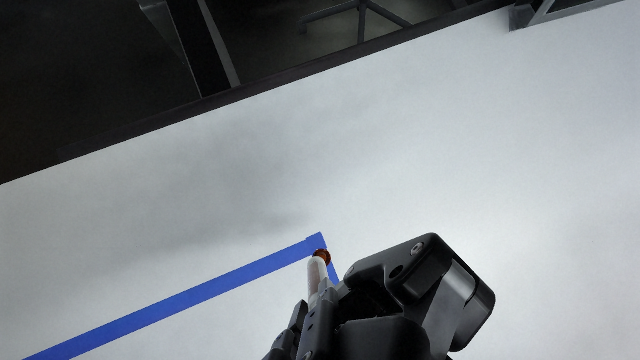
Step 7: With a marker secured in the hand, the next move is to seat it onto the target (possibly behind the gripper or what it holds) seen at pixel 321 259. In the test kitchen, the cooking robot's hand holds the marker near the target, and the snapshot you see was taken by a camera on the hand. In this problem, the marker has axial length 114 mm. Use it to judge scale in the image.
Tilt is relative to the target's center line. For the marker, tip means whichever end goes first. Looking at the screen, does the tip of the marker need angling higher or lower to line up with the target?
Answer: Lower
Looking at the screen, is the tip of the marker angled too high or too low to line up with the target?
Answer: Too high
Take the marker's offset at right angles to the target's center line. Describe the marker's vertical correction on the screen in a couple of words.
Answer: Move it up
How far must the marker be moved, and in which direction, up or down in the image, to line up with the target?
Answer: 5 mm up
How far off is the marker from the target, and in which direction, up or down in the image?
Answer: 5 mm down
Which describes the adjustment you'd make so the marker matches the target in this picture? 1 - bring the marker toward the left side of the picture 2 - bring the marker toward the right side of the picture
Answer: 2
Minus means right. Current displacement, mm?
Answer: 6 mm
